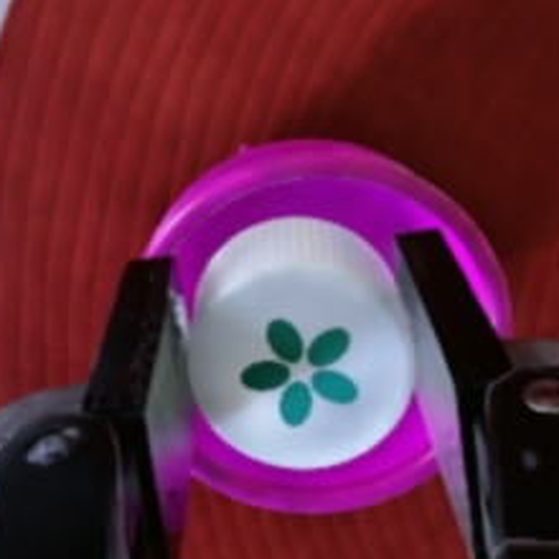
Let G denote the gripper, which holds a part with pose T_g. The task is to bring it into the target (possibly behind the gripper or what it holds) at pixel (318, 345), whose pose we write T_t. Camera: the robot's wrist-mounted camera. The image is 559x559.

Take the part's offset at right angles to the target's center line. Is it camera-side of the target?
Yes.
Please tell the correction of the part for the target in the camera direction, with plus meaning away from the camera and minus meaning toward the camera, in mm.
+9.0 mm
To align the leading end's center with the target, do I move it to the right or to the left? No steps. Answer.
right
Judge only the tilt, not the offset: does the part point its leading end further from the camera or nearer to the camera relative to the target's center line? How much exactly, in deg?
1.3 degrees further
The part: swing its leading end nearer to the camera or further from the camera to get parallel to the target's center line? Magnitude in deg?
1.3 degrees nearer
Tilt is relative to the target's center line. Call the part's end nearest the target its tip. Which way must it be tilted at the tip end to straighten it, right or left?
left
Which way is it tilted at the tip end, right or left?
right
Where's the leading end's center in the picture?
[296, 311]
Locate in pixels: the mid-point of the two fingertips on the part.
[294, 305]
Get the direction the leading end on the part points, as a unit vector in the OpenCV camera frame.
[0.05, -0.20, 0.98]
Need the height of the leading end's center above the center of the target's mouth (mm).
4.8
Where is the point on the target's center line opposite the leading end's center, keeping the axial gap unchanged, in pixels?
[322, 362]
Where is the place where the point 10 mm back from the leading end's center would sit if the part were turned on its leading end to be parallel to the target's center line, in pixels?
[304, 347]
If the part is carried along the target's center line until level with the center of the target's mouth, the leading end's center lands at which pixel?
[293, 295]
